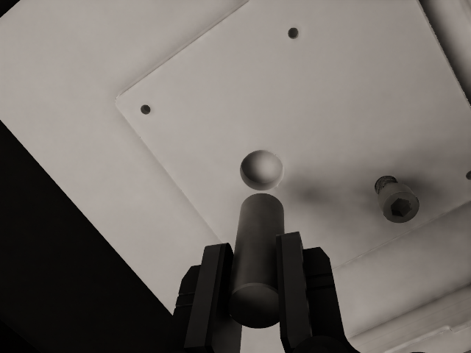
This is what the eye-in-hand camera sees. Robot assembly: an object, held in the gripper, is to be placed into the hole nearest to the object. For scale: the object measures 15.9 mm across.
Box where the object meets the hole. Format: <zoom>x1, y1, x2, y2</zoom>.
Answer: <zoom>120, 70, 390, 340</zoom>
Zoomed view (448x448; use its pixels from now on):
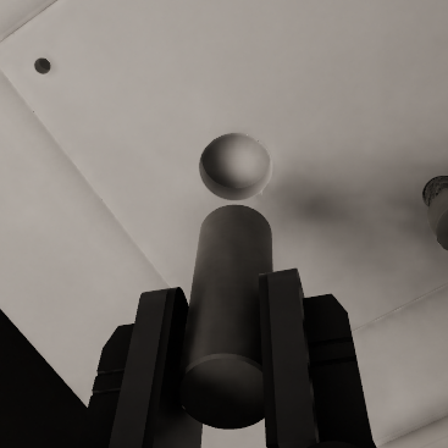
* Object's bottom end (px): [235, 235]
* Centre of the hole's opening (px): [235, 167]
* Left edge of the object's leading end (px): [199, 233]
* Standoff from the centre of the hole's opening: 17.5 mm
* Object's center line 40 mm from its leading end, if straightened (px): [233, 343]
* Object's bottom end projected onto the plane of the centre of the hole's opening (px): [236, 202]
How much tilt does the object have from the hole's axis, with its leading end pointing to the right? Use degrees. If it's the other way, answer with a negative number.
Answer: +1
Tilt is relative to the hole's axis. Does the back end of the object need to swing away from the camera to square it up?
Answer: No
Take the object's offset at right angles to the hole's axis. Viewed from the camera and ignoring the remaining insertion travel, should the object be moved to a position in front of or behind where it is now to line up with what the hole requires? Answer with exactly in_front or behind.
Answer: in_front
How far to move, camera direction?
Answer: 9.1 mm toward the camera.
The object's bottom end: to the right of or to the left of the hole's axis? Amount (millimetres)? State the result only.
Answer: Right, 0.3 mm
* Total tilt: 4 degrees
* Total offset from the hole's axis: 9.1 mm
